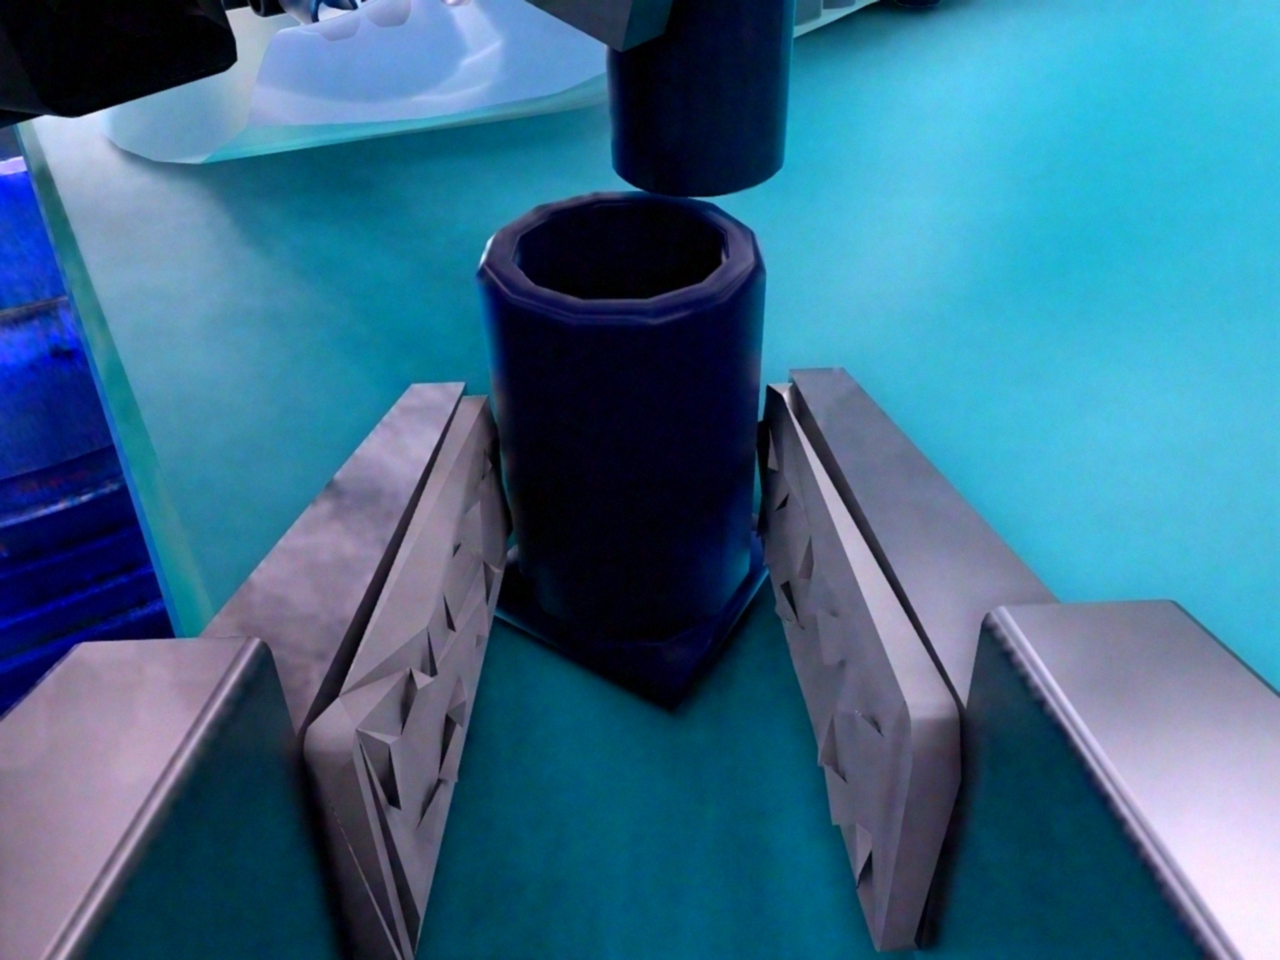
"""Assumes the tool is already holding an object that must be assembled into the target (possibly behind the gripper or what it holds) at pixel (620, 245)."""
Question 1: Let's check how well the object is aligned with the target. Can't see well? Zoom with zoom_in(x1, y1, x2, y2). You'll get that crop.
zoom_in(400, 0, 1000, 600)
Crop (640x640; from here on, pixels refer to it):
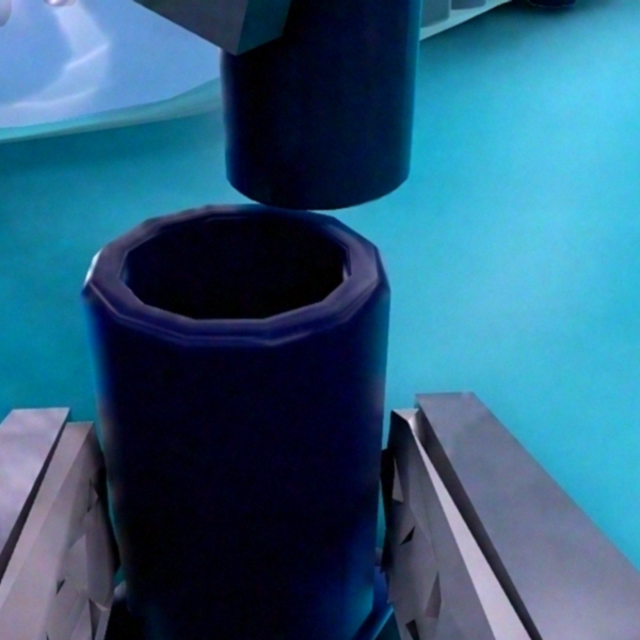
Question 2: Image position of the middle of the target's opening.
(235, 261)
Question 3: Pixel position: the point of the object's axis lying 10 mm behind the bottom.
(318, 15)
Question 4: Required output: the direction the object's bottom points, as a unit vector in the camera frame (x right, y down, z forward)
[0.04, 0.76, 0.65]
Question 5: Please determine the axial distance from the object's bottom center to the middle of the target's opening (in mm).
1 mm
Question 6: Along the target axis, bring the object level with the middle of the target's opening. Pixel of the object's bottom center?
(317, 192)
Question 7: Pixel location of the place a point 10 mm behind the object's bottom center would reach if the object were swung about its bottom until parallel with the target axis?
(320, 15)
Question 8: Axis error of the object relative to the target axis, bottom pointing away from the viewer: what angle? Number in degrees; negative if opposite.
-1
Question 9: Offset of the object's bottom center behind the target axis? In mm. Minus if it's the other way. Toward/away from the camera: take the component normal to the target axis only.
+10
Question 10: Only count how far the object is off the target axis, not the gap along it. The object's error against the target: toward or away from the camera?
Away
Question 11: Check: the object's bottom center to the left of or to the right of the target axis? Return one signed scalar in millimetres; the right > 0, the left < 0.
+5
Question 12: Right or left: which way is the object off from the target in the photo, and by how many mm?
Right, 5 mm
